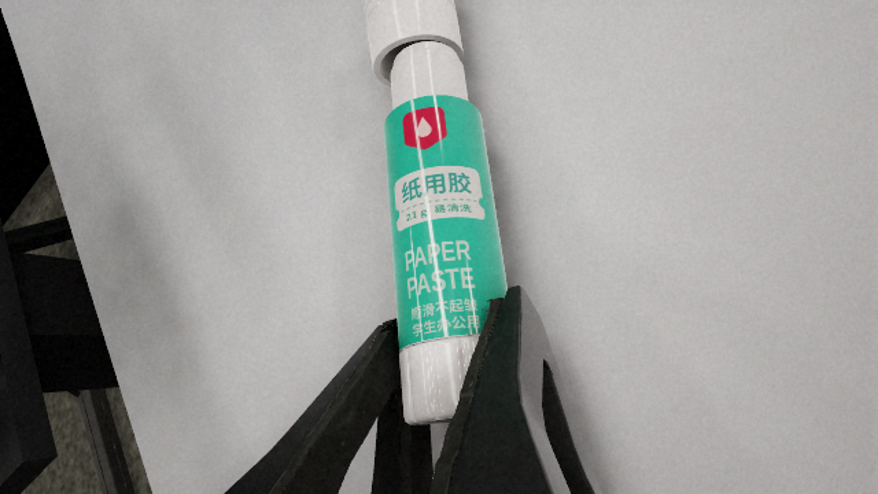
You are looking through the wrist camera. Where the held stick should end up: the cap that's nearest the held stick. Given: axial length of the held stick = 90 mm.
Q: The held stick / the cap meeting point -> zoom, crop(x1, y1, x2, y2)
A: crop(270, 0, 630, 360)
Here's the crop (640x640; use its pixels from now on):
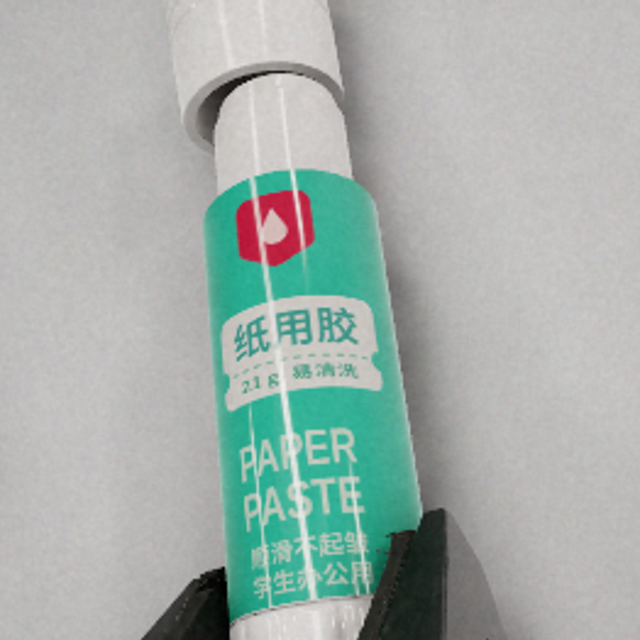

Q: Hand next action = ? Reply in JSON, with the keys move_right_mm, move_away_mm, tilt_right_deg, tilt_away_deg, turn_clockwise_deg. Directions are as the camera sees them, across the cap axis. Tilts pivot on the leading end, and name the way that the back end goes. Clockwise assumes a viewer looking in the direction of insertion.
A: {"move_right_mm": -2.0, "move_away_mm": 3.1, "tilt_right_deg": 3, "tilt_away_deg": 6, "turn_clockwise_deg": 0}
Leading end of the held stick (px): [277, 116]
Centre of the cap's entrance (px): [264, 116]
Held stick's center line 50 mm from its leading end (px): [311, 424]
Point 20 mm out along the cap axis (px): [283, 232]
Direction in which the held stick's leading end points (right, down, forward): [-0.10, -0.93, 0.36]
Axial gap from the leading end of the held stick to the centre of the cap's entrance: 2.5 mm
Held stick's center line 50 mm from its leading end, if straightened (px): [331, 434]
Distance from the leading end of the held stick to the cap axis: 3.7 mm
